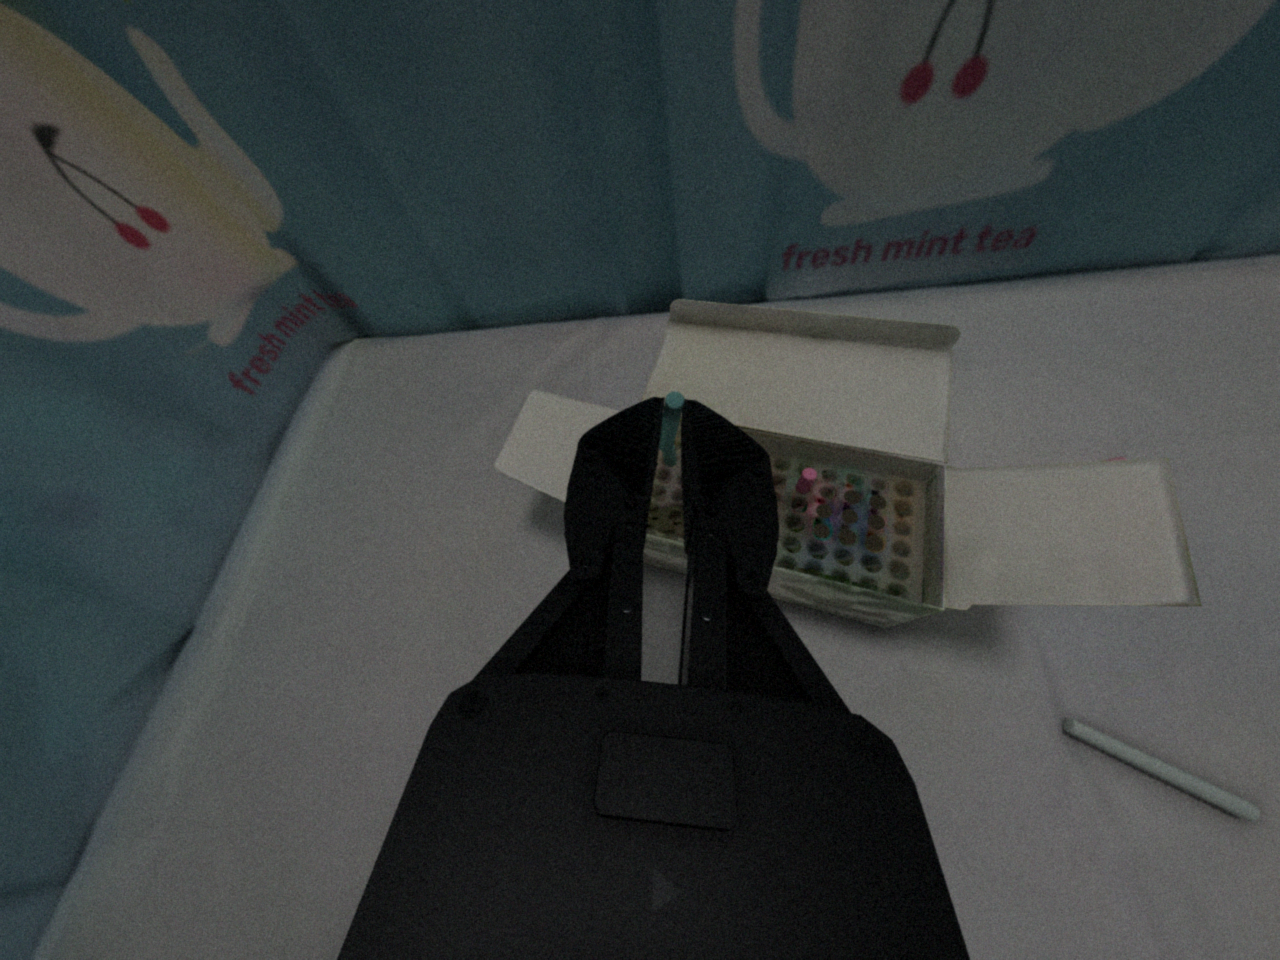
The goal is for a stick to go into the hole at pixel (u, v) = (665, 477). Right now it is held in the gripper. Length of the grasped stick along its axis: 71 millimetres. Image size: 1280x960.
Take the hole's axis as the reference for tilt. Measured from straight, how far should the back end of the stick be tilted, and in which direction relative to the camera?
16°, away from the camera
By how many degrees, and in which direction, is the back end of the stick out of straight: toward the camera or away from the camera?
16°, toward the camera
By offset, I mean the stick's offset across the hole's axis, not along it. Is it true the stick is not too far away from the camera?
No
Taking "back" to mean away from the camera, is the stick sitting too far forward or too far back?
too far back
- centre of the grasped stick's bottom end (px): (665, 445)
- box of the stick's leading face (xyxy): [658, 438, 673, 452]
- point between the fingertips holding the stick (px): (673, 406)
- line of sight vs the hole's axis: 27 degrees
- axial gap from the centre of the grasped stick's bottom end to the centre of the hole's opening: 27.6 mm
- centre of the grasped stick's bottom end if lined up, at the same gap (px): (661, 456)
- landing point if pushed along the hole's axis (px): (669, 467)
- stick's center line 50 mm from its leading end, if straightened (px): (656, 391)
